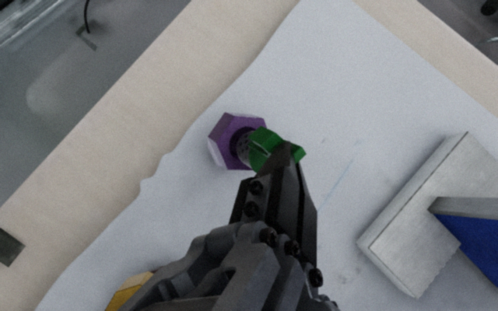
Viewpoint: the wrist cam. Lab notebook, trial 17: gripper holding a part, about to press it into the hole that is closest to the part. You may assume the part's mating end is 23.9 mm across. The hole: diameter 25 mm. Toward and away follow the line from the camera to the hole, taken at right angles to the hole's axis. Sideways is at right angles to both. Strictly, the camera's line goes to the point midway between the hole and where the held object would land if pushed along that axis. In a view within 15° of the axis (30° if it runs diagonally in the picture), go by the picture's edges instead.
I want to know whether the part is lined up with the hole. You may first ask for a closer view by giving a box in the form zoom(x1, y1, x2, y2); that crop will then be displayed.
zoom(200, 60, 350, 210)
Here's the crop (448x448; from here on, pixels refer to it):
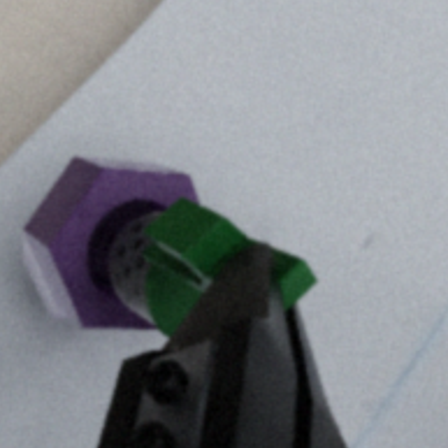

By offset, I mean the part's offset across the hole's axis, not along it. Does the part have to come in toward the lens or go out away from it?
in
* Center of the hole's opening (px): (137,252)
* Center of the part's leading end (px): (148,257)
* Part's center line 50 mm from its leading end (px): (263,320)
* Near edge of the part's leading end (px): (113,237)
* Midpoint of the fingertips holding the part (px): (260,248)
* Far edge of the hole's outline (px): (178,276)
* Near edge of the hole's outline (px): (94,227)
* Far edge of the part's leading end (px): (182,277)
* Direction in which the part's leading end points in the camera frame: [-0.41, -0.25, 0.88]
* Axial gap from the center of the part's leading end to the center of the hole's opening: 2.1 mm
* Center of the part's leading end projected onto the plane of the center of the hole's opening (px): (145,255)
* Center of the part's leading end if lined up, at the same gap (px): (141,254)
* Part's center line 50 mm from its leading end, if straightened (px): (262,323)
